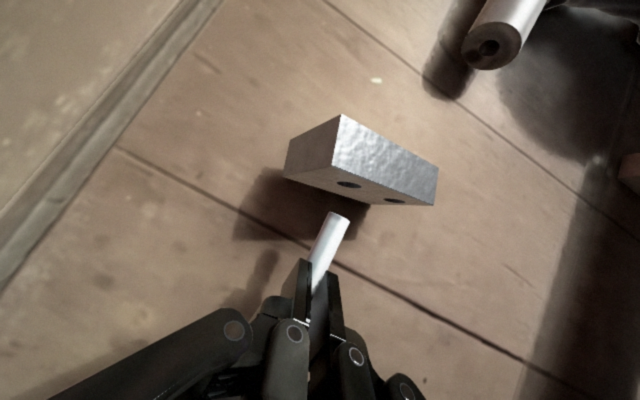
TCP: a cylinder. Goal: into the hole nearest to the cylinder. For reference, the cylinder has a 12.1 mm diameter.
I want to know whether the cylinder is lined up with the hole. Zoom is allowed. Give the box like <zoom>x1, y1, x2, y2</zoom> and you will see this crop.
<zoom>270, 130, 440, 300</zoom>
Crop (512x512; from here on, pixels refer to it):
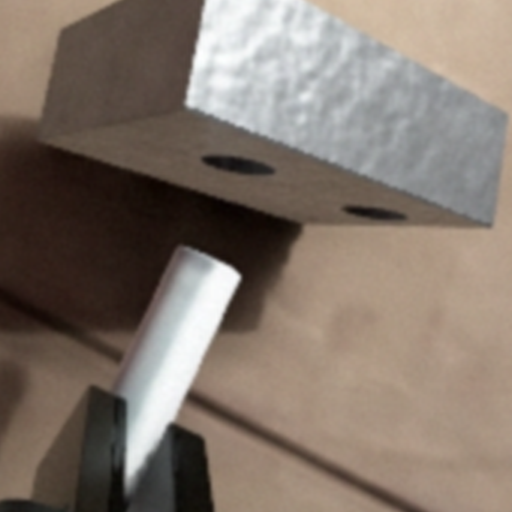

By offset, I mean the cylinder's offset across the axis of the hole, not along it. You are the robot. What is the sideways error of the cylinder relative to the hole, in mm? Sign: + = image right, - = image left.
-1.9 mm

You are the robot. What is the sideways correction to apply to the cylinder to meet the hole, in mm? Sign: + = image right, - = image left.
+1.9 mm

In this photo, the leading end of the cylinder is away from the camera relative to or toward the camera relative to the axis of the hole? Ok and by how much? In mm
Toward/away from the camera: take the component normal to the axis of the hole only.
Unclear from this view: somewhere between 12.0 mm toward and 1.0 mm toward. I'd look again from closer, or from another side.

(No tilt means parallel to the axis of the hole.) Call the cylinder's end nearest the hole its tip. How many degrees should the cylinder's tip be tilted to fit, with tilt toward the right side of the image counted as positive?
-14.7°

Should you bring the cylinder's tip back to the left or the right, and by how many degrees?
The left, 14.7°
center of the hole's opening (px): (237, 165)
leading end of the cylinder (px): (209, 260)
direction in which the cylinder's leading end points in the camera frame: [0.44, -0.89, 0.11]
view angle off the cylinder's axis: 85.4°
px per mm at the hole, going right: 5.4

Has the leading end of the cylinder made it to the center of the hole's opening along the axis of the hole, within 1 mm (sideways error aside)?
no
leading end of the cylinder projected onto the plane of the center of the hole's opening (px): (228, 158)
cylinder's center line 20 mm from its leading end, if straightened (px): (188, 374)
